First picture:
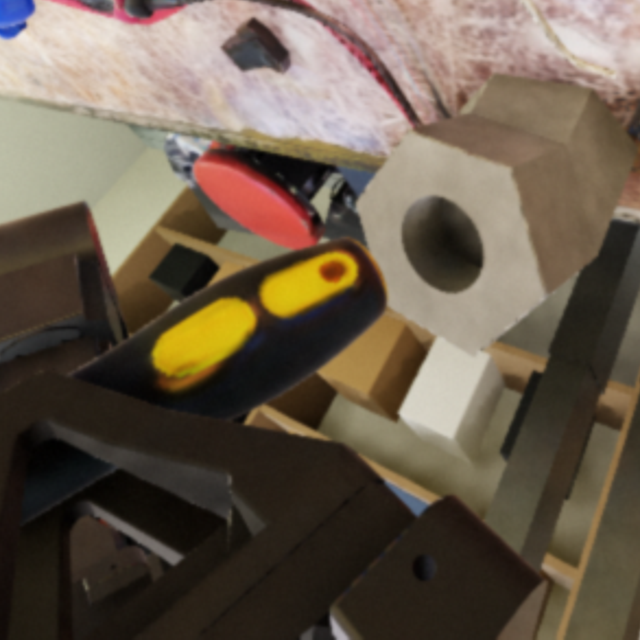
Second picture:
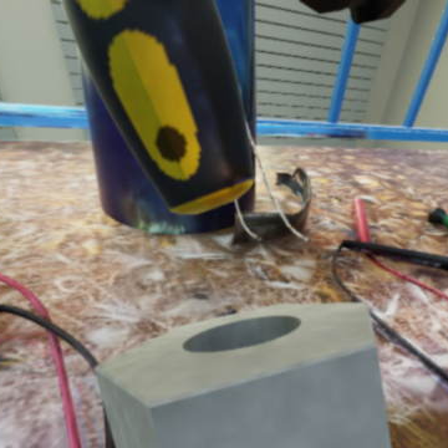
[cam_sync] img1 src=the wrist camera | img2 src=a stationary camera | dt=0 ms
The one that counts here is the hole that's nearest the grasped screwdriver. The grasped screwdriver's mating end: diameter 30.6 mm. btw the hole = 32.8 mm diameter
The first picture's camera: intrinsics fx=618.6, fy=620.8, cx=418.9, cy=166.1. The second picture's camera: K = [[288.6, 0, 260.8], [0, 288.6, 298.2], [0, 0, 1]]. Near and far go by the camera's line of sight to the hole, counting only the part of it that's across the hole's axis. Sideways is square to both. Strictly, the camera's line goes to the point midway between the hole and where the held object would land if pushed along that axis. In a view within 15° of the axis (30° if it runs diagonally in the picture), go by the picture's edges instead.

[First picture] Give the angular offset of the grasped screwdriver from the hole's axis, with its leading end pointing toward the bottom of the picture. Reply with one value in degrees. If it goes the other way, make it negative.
-1
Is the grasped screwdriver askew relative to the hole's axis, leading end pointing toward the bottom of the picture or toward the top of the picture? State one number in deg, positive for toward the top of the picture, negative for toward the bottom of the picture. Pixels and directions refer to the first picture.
1
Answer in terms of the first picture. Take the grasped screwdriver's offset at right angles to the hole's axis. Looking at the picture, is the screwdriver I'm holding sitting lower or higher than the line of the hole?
higher
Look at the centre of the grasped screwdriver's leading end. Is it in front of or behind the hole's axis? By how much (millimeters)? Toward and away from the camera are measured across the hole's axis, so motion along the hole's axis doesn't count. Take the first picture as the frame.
2.8 mm in front
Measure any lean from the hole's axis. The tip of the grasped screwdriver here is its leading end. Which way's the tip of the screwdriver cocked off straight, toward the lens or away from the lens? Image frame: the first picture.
Toward
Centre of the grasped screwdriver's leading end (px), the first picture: (369, 272)
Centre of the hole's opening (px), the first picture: (440, 244)
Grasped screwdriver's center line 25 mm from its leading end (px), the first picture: (291, 314)
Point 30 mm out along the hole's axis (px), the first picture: (379, 277)
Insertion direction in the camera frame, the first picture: [0.62, -0.21, 0.76]
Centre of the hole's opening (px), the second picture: (242, 331)
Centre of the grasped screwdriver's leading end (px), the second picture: (216, 206)
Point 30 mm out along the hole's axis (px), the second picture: (220, 222)
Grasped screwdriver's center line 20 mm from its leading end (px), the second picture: (186, 127)
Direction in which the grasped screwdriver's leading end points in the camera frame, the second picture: [0.32, 0.87, 0.36]
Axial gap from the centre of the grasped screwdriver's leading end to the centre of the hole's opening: 35.0 mm
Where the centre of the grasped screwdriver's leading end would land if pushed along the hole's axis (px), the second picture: (241, 328)
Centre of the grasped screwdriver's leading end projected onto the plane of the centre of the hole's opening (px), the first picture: (442, 235)
